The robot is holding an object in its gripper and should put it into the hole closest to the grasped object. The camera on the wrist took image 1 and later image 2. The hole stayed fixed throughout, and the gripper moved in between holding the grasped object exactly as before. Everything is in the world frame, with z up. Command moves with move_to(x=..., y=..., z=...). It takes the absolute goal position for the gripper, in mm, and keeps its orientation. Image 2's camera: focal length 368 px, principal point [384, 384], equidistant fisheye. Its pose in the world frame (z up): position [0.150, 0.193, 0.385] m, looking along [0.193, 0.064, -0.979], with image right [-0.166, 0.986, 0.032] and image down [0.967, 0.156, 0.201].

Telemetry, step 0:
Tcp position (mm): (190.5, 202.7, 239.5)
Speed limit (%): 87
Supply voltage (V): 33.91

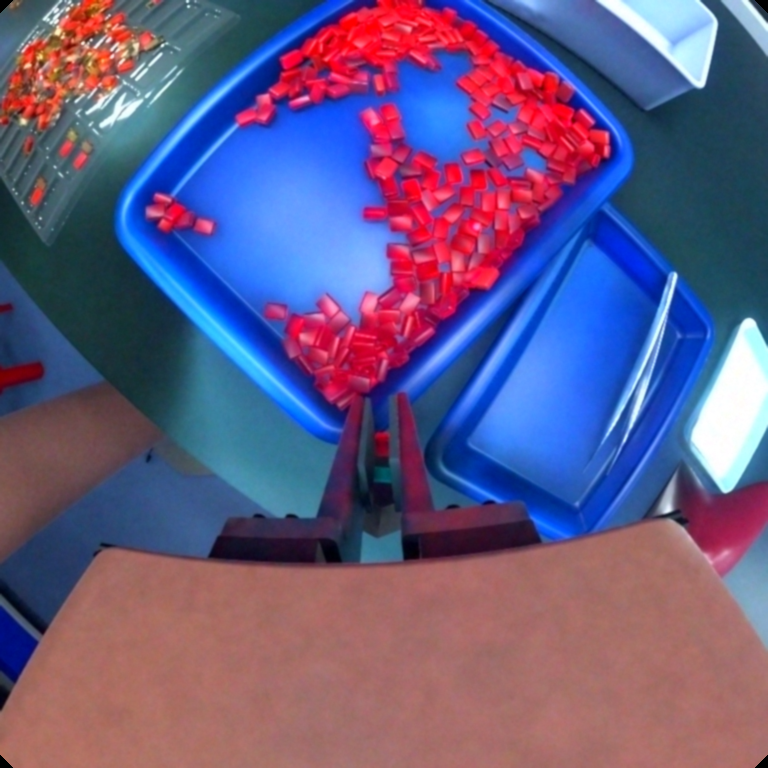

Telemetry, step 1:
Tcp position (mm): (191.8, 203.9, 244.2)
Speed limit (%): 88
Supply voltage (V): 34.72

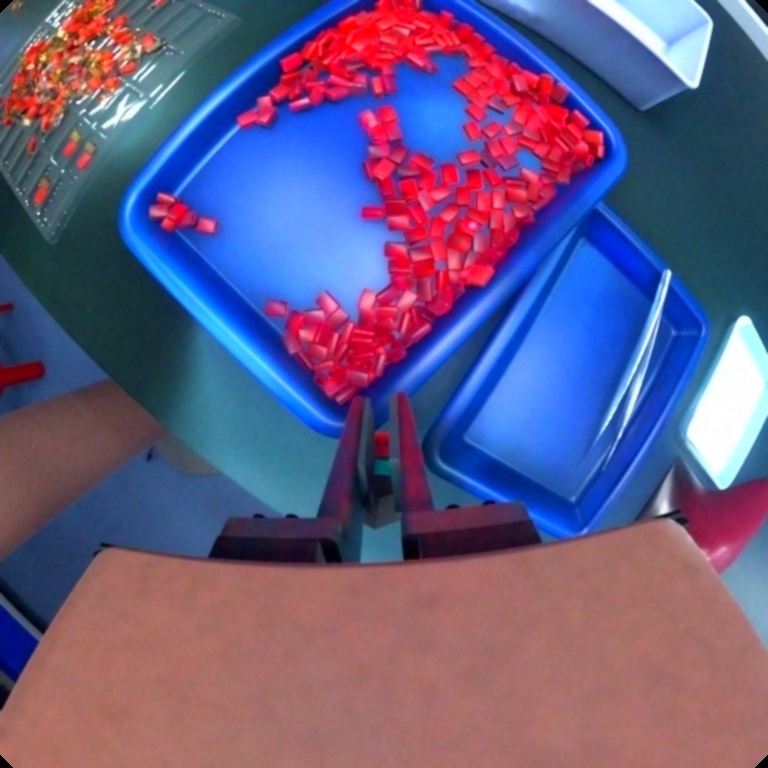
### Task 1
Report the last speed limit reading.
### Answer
88%

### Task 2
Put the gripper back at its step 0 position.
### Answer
move_to(x=190.5, y=202.7, z=239.5)
